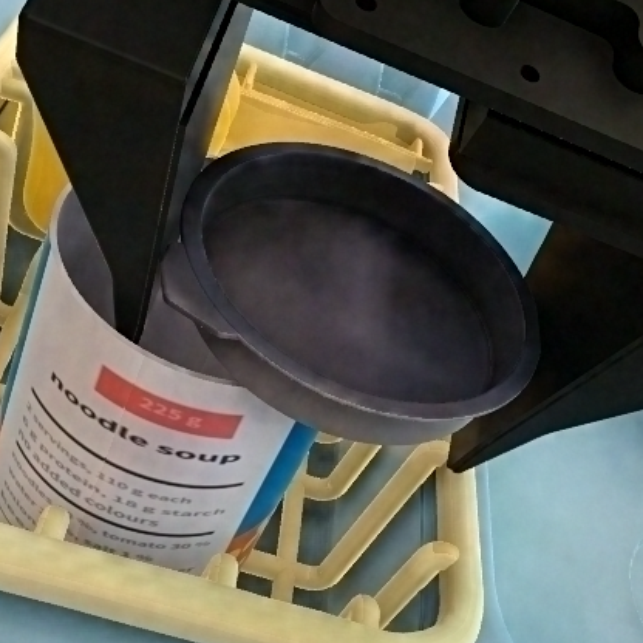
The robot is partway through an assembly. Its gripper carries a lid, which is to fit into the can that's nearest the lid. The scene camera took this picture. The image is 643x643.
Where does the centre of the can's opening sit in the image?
(224, 257)
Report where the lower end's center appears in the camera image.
(344, 311)
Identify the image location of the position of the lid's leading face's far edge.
(378, 224)
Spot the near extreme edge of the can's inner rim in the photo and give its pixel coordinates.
(163, 361)
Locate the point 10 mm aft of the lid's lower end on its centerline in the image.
(366, 271)
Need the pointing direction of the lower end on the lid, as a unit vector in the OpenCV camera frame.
[-0.39, 0.70, 0.60]
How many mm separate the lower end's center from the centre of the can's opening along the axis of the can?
4.7 mm
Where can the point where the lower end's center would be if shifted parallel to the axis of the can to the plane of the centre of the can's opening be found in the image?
(335, 329)
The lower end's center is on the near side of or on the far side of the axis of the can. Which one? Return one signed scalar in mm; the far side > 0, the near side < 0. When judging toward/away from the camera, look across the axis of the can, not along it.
-4.6
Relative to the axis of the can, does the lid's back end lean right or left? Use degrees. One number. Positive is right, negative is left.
0
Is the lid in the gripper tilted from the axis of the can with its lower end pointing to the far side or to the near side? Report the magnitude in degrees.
0°
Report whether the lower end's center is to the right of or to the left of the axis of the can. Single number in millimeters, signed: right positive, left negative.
23.8
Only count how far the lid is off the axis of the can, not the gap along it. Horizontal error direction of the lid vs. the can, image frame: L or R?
R
